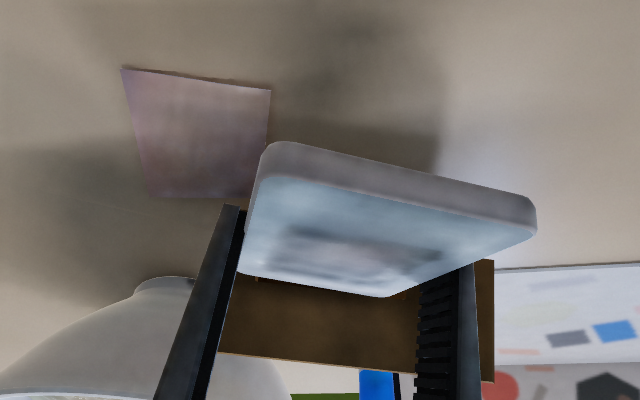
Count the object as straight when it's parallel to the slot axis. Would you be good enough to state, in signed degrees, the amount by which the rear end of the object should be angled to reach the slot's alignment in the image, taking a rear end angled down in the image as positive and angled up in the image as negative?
+7°
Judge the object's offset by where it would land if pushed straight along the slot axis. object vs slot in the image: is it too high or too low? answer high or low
high
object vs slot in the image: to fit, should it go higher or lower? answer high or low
low
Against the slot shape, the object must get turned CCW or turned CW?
CCW
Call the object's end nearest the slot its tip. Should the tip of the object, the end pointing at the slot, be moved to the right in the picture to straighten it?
Yes
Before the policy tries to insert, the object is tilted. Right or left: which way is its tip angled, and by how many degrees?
Left, 7 degrees
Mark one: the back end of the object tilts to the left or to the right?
right
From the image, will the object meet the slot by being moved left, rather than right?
No
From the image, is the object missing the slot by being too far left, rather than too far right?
Yes
